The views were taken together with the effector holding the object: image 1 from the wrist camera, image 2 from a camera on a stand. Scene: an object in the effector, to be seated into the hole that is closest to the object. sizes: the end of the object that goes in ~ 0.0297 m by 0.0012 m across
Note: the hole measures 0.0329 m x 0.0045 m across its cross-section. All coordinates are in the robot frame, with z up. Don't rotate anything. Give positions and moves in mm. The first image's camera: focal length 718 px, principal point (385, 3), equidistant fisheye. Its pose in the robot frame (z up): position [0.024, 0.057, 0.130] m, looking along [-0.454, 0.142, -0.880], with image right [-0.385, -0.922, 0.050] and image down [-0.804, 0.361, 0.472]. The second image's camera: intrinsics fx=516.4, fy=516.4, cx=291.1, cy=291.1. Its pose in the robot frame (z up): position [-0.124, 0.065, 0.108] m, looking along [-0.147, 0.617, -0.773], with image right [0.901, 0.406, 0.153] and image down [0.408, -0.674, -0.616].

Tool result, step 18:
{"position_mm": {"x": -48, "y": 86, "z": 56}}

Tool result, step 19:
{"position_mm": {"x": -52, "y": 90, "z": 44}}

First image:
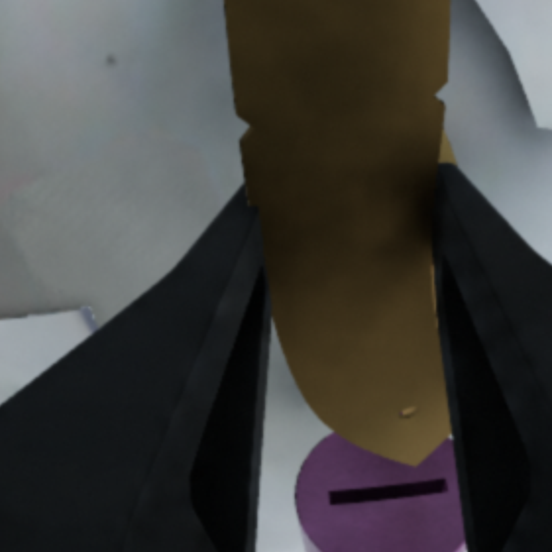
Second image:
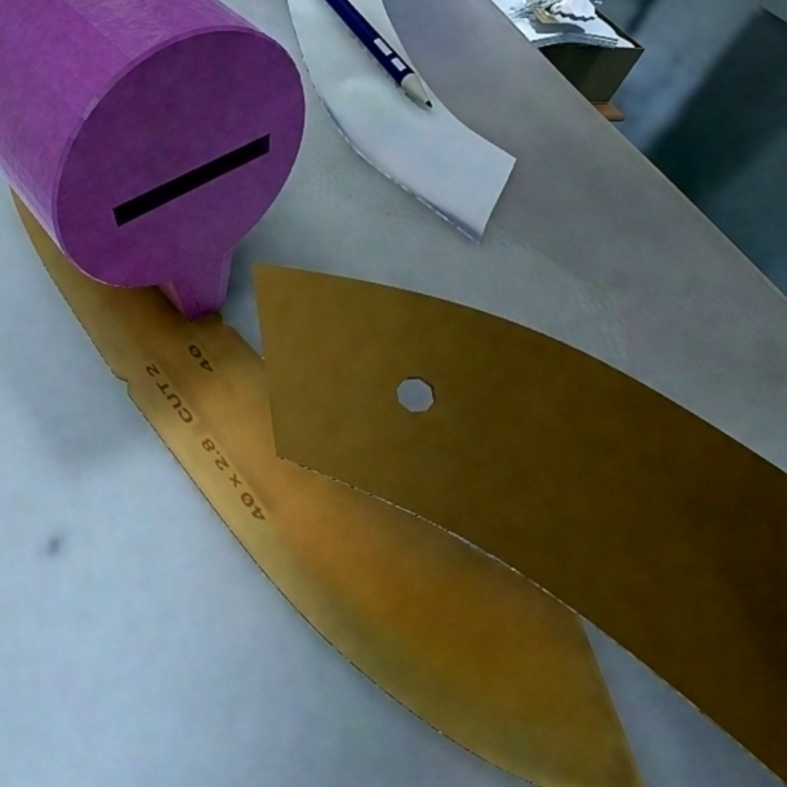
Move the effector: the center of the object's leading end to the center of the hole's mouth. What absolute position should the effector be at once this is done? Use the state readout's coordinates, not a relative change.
{"x": -70, "y": 104, "z": 42}
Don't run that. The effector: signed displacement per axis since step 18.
{"x": -4, "y": 4, "z": -12}
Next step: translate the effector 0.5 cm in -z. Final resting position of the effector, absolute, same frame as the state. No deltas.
{"x": -52, "y": 90, "z": 39}
